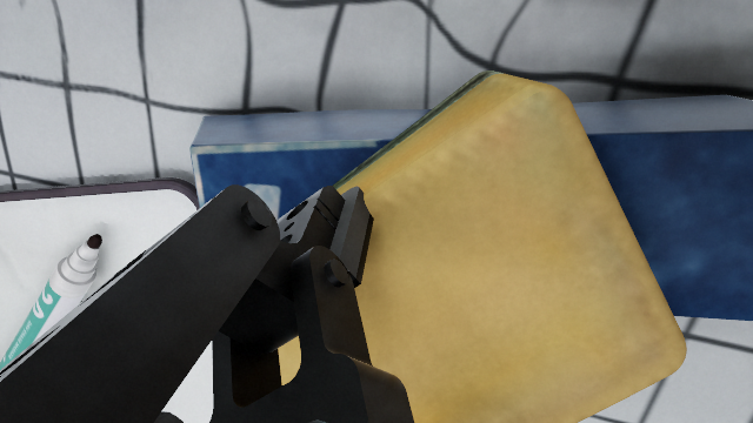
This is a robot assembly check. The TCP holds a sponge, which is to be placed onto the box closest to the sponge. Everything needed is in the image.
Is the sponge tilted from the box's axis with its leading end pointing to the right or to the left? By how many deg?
Left, 1°
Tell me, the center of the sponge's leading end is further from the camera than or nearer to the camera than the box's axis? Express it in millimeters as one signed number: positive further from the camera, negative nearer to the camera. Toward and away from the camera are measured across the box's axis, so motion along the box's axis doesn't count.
+16
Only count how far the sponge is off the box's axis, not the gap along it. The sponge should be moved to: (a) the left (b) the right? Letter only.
b
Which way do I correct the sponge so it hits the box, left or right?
right
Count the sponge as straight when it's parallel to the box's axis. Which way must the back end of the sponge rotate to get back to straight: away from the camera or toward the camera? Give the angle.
Away from the camera, 6°
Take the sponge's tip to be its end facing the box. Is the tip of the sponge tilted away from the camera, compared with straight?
Yes
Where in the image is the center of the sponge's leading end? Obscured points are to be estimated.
[416, 273]
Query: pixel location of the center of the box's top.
[475, 226]
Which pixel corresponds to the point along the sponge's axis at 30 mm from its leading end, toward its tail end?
[399, 325]
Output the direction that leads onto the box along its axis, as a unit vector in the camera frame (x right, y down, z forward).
[0.24, -0.41, 0.88]
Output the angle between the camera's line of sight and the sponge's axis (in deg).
26°
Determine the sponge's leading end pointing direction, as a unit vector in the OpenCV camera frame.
[0.20, -0.32, 0.93]
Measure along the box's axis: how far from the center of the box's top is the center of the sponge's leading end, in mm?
9 mm
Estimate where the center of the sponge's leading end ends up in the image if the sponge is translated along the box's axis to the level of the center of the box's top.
[420, 259]
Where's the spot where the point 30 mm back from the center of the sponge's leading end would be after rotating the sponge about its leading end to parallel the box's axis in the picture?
[395, 335]
